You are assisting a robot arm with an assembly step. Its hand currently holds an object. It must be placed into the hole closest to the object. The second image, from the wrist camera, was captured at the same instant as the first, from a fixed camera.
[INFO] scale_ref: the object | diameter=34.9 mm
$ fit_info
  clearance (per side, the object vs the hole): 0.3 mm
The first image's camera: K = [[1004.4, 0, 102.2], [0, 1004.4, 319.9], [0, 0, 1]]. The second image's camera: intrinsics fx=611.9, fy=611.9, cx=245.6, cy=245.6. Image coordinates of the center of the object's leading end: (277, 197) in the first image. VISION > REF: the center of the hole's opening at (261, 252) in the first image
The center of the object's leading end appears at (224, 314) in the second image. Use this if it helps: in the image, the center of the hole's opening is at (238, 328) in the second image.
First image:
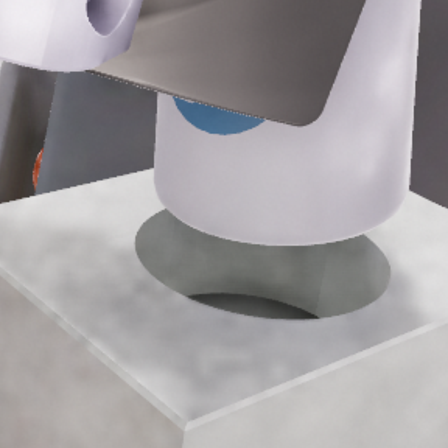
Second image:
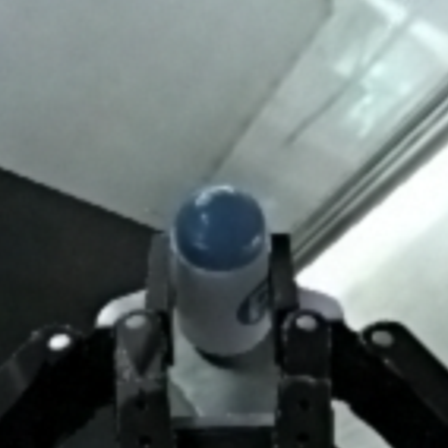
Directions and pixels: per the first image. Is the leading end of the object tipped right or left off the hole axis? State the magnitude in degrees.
right, 6 deg

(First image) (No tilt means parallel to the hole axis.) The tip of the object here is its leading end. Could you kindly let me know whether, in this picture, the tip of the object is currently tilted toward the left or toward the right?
The tip is tilted toward the right.

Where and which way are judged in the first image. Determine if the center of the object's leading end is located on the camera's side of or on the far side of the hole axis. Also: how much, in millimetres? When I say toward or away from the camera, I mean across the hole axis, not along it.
far side, 5 mm

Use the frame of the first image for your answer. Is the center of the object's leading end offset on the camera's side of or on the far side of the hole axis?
far side
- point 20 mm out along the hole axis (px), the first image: (284, 115)
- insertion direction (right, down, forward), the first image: [-0.06, 0.85, 0.53]
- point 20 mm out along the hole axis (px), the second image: (239, 293)
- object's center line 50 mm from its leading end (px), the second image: (220, 224)
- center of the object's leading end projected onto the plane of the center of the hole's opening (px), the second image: (224, 324)
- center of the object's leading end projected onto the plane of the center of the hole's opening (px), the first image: (270, 236)

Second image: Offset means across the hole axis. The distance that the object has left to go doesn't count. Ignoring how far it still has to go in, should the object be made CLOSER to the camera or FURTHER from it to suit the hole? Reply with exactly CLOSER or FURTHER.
CLOSER

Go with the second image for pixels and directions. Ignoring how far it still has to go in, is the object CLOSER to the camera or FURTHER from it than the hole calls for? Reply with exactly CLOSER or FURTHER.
FURTHER

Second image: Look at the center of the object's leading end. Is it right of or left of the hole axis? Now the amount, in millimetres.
left, 5 mm

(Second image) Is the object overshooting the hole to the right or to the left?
left
